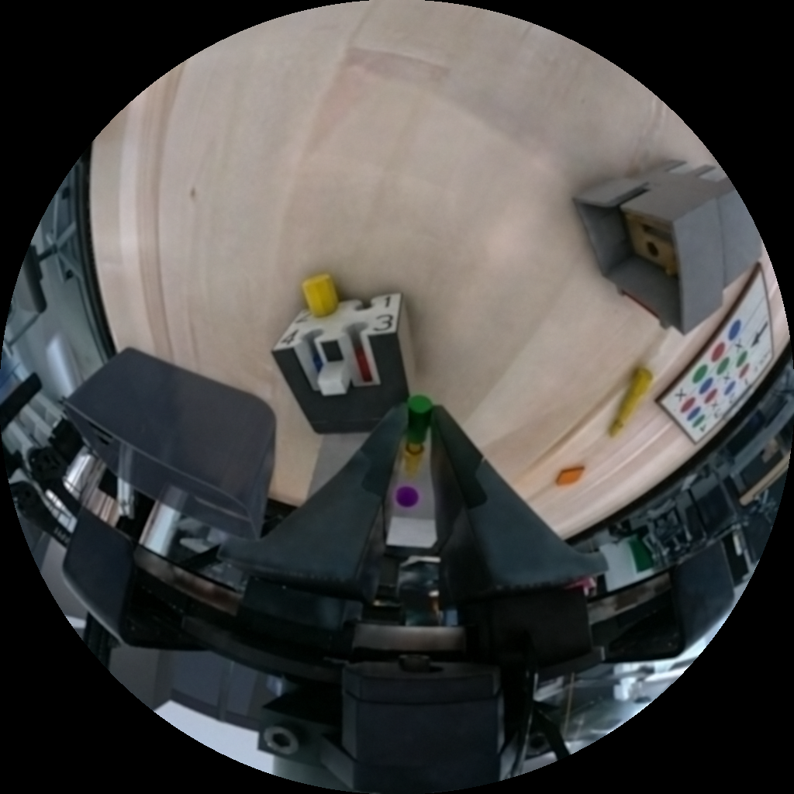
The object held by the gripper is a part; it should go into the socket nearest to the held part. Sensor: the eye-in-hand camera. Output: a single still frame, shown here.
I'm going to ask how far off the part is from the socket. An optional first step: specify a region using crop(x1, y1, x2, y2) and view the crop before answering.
crop(360, 430, 460, 530)
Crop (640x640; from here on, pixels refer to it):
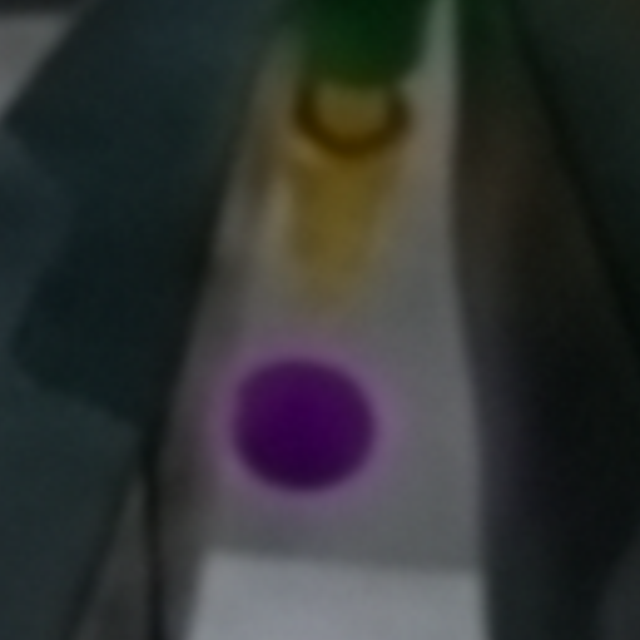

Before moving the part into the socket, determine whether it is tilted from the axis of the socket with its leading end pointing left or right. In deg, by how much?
Right, 4°

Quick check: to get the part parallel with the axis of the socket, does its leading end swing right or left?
Left

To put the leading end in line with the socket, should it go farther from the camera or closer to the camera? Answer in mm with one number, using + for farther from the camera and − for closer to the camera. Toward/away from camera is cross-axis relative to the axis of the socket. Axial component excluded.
-1.8
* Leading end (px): [322, 311]
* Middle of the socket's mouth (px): [301, 424]
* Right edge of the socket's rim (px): [368, 442]
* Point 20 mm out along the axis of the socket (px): [331, 320]
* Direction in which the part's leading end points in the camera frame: [-0.03, 0.73, 0.68]
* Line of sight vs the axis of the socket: 26°
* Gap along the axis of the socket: 18.0 mm
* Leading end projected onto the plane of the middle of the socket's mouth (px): [296, 405]
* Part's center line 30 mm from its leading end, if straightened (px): [378, 101]
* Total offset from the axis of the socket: 2.0 mm
